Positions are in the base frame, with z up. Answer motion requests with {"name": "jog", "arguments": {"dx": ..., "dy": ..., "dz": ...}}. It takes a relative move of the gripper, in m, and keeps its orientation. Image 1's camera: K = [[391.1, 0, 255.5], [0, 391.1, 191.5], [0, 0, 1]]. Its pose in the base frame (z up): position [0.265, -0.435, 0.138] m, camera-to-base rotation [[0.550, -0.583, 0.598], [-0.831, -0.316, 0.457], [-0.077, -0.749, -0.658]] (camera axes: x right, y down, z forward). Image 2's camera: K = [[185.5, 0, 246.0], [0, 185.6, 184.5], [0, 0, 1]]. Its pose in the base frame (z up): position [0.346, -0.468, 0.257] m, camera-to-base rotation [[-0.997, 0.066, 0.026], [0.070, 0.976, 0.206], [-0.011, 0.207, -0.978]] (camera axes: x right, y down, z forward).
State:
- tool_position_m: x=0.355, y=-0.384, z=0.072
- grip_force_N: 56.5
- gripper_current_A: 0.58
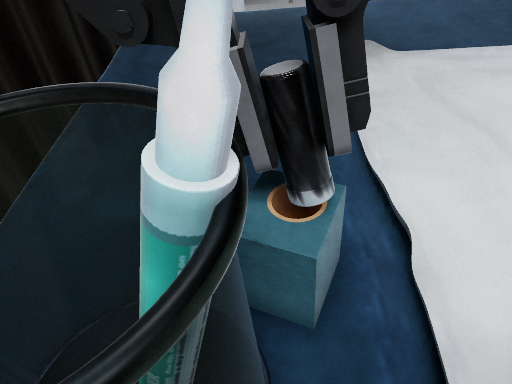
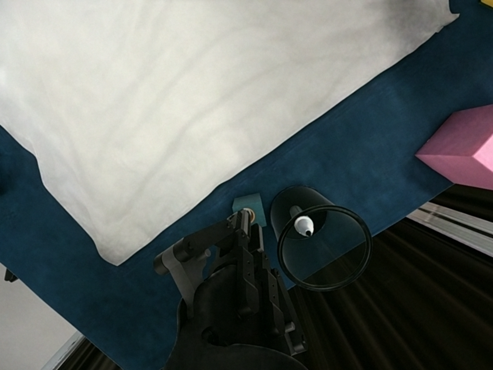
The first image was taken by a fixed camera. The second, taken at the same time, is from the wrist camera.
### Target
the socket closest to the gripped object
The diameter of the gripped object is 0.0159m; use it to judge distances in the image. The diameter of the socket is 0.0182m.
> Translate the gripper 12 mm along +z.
{"name": "jog", "arguments": {"dx": 0.000, "dy": 0.000, "dz": 0.012}}

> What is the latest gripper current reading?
0.58 A
